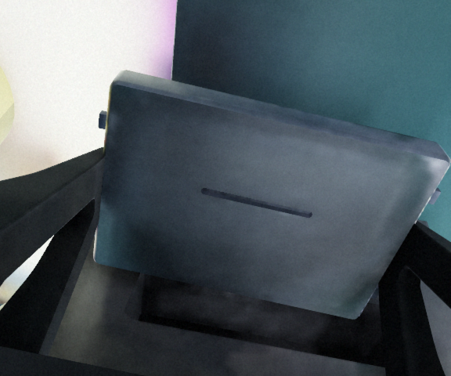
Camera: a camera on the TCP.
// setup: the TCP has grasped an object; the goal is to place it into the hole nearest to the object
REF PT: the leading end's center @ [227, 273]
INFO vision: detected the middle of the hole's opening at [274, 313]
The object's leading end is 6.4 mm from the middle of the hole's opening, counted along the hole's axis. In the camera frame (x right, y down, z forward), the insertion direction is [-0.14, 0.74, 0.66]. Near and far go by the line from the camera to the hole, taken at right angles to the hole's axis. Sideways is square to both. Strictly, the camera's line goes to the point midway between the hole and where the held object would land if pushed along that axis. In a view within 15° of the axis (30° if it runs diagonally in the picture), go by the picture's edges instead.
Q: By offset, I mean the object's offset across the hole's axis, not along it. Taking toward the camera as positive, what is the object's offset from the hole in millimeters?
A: -3 mm
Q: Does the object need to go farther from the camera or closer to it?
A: Closer to the camera, by 3 mm.
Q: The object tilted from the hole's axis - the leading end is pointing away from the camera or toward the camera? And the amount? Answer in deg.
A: Toward, 8°
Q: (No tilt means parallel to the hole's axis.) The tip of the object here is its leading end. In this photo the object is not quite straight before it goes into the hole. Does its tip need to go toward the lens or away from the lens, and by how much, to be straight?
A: Away from the lens, 8°
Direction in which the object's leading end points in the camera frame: [-0.20, 0.81, 0.55]
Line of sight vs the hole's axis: 37°
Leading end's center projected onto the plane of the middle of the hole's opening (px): [223, 286]
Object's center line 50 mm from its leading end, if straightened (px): [266, 138]
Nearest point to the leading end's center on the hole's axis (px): [279, 301]
